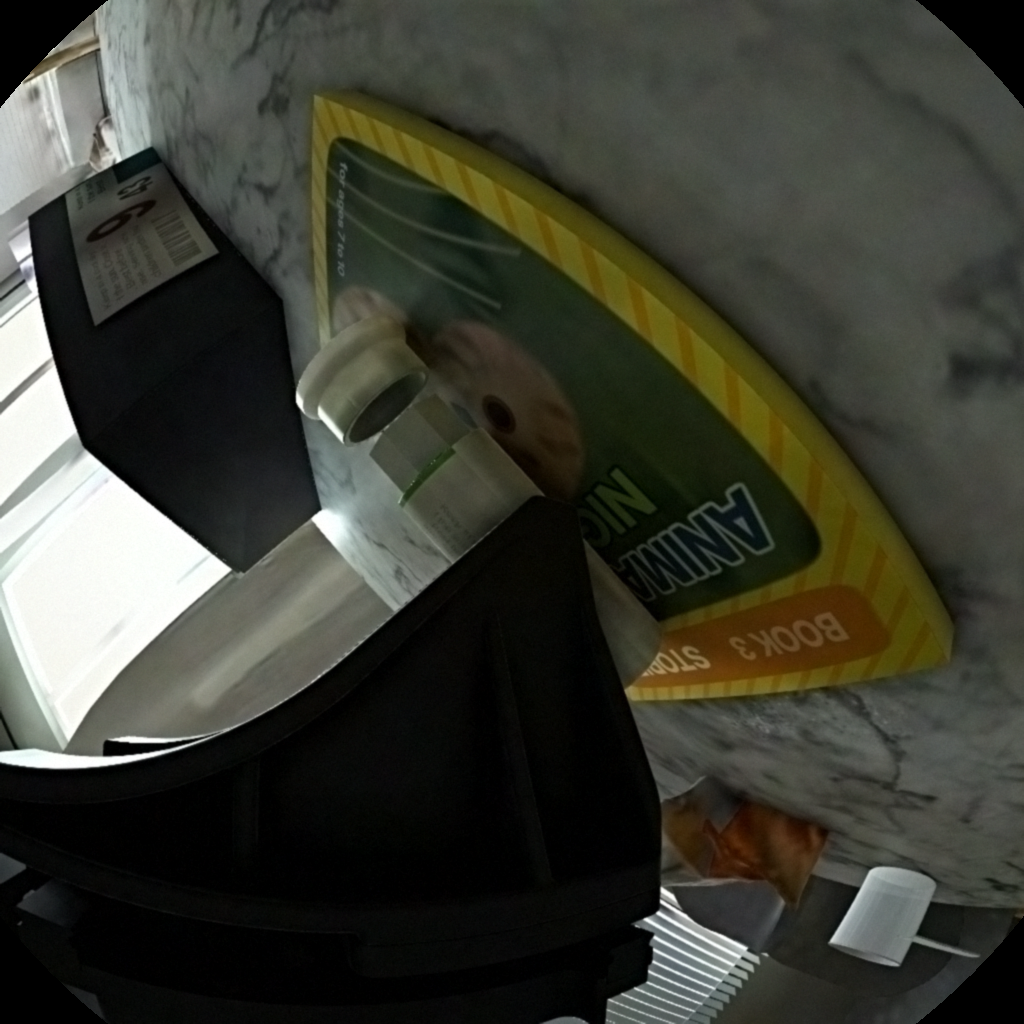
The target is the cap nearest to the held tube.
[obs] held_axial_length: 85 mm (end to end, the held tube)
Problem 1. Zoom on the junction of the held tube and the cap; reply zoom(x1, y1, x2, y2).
zoom(280, 330, 530, 580)
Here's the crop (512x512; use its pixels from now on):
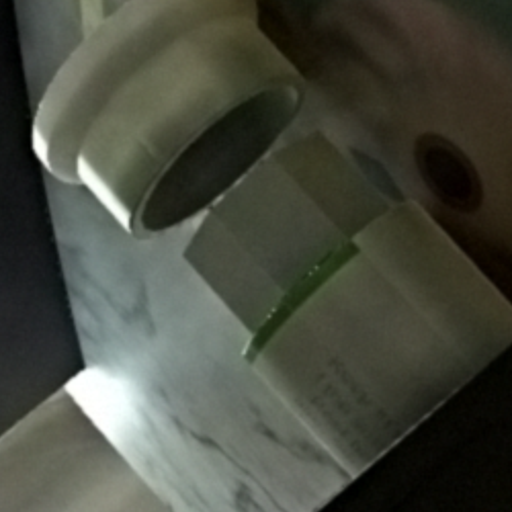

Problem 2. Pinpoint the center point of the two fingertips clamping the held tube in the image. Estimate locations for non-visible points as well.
(488, 404)

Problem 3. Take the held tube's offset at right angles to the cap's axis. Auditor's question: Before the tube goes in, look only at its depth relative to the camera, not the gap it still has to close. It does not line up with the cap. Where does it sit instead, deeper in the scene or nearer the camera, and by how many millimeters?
Deeper in the scene, 1.7 mm

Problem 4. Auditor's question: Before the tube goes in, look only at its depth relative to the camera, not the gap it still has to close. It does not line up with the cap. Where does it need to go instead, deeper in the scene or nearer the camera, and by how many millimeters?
Nearer the camera, 1.7 mm

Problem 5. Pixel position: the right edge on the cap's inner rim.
(296, 91)

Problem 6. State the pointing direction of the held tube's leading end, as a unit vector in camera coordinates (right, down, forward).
[-0.67, -0.74, -0.05]

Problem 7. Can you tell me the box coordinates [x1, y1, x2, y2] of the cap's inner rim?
[141, 85, 297, 230]

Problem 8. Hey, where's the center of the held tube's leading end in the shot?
(255, 198)

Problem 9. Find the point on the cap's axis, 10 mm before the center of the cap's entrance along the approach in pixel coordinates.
(272, 217)

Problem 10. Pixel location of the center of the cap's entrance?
(220, 159)

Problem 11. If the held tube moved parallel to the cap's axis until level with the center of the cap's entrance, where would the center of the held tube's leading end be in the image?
(223, 162)

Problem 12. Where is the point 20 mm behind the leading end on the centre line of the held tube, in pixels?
(362, 315)

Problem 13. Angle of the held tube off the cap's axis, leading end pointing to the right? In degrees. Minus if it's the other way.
0

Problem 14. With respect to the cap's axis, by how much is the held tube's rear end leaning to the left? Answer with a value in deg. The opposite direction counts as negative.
0

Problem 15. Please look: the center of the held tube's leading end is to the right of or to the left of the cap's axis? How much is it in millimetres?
0.0 mm

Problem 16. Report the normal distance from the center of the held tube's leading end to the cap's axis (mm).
1.7 mm
